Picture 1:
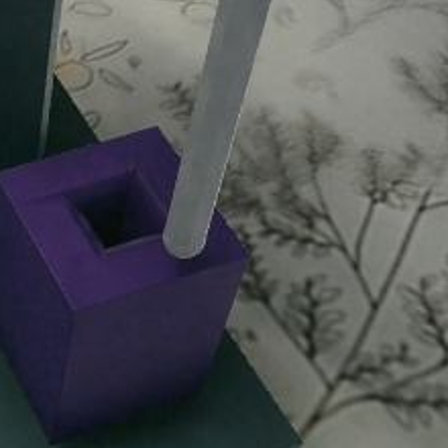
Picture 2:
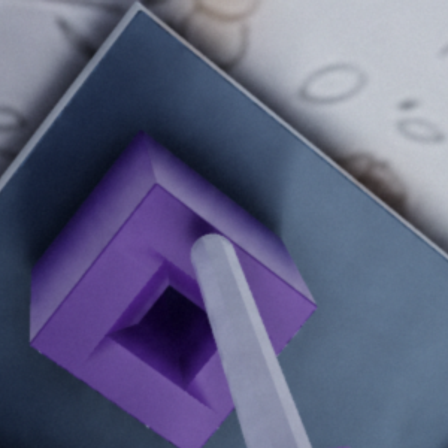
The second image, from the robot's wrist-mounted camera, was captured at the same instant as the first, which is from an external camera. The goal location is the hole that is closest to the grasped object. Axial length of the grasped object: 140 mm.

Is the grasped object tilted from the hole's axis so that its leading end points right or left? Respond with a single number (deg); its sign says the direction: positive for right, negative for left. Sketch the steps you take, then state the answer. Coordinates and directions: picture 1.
Leading end at x=181, y=250
30 mm back along its center line: x=225, y=78
If it were straight, that would be at x=228, y=79
The difference has a component of 3.3 px left
At about 9.4 px/mm, that's 3.3 / 9.4 = 0.4 mm
Its back end leans asin(0.4 / 30) = 1° that way, so its leading end points right
Answer: 1

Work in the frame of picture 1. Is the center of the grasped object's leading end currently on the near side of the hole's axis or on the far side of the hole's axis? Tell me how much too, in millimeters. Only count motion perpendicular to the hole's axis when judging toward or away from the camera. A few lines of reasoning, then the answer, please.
Picture 1: leading end at x=181, y=250, hole at x=118, y=211
Picture 2: leading end at x=210, y=250, hole at x=175, y=325
Let g be the gap along the axis, d the offset away from picture 1's camera, and s the offset to the right in picture 1
s ≈ 9.1 mm
In picture 1 it looks -3.4 mm out along the axis: 0.66 g + 0.75 d - 0.03 s = -3.4
In picture 2 it looks 6.4 mm across the axis (right is positive): -1.0 d - 0.02 s = 6.4
Solving: g = 2.7 mm, d = -6.6 mm
Answer: near side, 6.6 mm

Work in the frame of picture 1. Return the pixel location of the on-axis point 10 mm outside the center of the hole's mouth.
x=128, y=161

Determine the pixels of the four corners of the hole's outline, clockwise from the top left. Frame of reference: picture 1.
x=63, y=194, x=136, y=172, x=175, y=229, x=100, y=253

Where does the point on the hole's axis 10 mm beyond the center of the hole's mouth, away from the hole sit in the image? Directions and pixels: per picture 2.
x=181, y=349

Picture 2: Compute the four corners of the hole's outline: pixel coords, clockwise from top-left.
x=167, y=264, x=237, y=317, x=183, y=384, x=112, y=333

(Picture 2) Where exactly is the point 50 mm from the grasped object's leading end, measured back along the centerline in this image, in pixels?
x=258, y=389

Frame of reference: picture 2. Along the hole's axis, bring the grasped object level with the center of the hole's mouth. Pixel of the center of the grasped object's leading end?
x=208, y=244

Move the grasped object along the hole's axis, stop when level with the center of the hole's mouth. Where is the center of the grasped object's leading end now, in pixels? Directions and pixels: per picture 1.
x=177, y=263

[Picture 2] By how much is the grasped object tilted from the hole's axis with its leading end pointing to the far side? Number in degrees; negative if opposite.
-1

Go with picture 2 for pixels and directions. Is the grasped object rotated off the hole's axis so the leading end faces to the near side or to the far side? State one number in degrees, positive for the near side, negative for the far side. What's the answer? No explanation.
1
